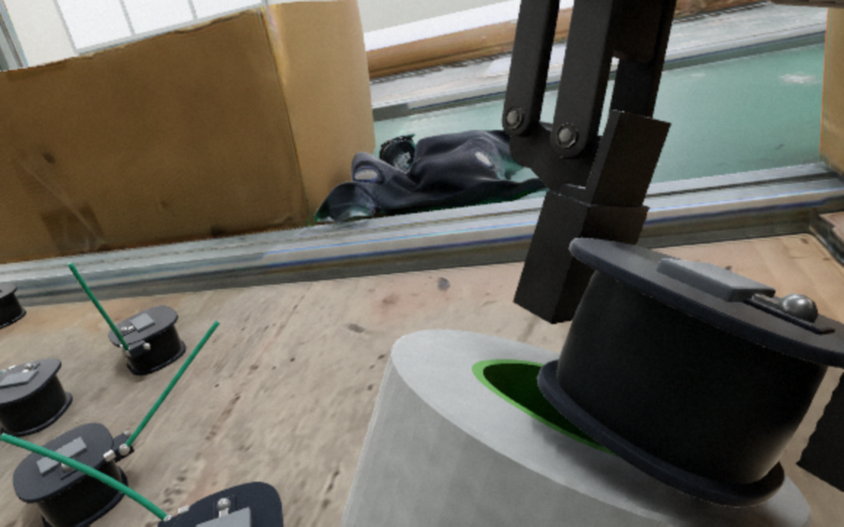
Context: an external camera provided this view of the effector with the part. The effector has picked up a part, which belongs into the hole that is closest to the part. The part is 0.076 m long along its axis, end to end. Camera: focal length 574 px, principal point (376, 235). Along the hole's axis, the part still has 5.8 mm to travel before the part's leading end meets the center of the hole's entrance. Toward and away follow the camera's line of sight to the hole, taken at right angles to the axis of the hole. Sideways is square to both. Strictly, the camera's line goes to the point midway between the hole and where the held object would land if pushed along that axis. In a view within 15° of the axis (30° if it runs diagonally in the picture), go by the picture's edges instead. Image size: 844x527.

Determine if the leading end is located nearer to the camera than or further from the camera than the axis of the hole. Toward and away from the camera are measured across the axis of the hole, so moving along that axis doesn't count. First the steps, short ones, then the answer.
Leading end at (651, 424), hole at (579, 403)
Gap along the axis ≈ 5.8 mm
Pushed straight in, it lands at (638, 461)
Its miss has a component of 29.9 px nearer to the camera
Scale that way ≈ 1.83 px/mm
Offset = 29.9 / 1.83 = 16.3 mm
Answer: nearer

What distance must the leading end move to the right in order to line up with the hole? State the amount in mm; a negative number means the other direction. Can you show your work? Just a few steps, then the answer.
Leading end at (651, 424), hole at (579, 403)
Gap along the axis ≈ 5.8 mm
Pushed straight in, it lands at (638, 461)
Its miss has a component of 73.6 px to the right
Scale that way ≈ 6.96 px/mm
Offset = 73.6 / 6.96 = 10.6 mm
Answer: -10.6

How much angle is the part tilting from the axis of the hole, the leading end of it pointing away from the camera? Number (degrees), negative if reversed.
6

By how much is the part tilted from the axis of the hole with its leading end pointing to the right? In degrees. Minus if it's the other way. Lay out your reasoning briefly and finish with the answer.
Leading end at (651, 424)
50 mm back along its center line: (813, 75)
If it were straight, that would be at (774, 78)
The difference has a component of 32.8 px to the right
At about 9.25 px/mm, that's 32.8 / 9.25 = 3.5 mm
Its rear end leans asin(3.5 / 50) = 4° that way, so its leading end points to the left
Answer: -4
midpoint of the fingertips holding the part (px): (687, 364)
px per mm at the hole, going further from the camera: 1.5
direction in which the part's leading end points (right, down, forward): [-0.29, 0.93, 0.23]
